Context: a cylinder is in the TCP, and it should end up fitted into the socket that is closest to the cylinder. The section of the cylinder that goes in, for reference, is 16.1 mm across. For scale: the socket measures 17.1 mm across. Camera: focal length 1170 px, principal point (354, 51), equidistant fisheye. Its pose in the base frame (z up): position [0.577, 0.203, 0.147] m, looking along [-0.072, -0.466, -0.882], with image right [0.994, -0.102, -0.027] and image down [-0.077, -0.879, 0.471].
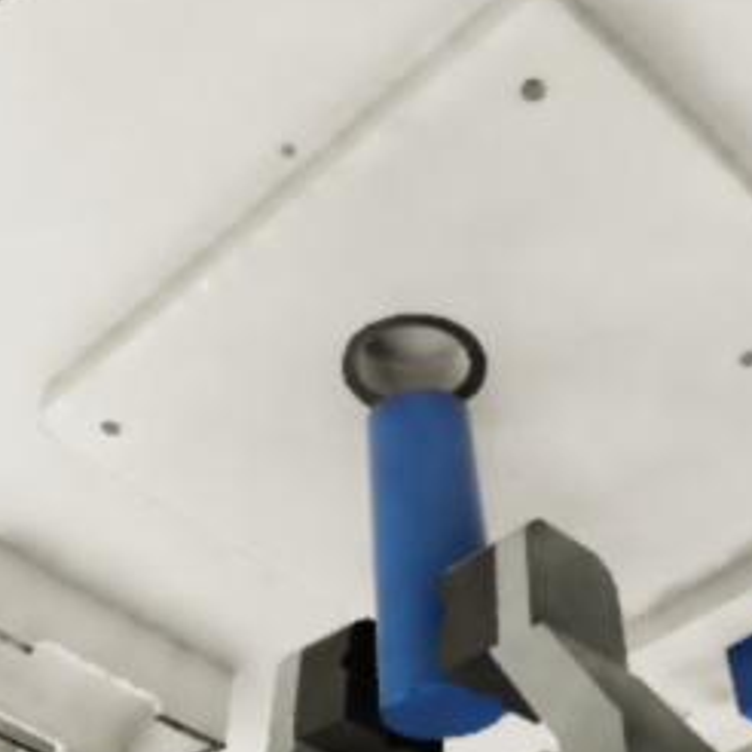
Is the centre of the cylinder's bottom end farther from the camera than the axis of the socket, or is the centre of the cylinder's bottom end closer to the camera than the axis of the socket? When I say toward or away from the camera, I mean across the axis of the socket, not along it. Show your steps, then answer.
Leading end at (418, 420), socket at (413, 367)
Gap along the axis ≈ 5.8 mm
Pushed straight in, it lands at (417, 393)
Its miss has a component of 26.5 px farther from the camera
Scale that way ≈ 4.63 px/mm
Offset = 26.5 / 4.63 = 5.7 mm
So: farther
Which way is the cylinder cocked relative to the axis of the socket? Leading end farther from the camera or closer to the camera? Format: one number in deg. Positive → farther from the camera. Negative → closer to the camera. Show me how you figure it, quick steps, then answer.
If it were straight, the cylinder would be seen about 46° from end-on
It's seen about 50° from end-on
Its rear end leans 50 - 46 = 4° farther from the camera, so its leading end points closer to the camera
So: -4
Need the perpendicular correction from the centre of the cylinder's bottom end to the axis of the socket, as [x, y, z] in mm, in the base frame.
[-0.3, 5.7, 0.0]
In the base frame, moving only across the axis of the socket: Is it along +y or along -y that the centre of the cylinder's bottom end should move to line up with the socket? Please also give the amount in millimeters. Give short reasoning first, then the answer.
Move right ≈ -0.6 mm, along [1.00, -0.06, 0.00]
Move farther from the camera ≈ -5.7 mm, along [-0.06, -1.00, 0.00]
y: -0.6 × -0.06 + -5.7 × -1.0 = 5.7 mm
So: +y, 5.7 mm
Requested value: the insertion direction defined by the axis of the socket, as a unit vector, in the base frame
[0.00, 0.00, -1.00]
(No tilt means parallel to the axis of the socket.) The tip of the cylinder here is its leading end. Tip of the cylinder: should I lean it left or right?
Right.
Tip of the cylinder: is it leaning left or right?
Left.
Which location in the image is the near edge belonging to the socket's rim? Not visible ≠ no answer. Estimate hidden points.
(412, 325)
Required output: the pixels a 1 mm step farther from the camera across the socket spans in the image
4.7
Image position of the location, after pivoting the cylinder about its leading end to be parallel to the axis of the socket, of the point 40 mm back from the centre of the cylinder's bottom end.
(421, 641)
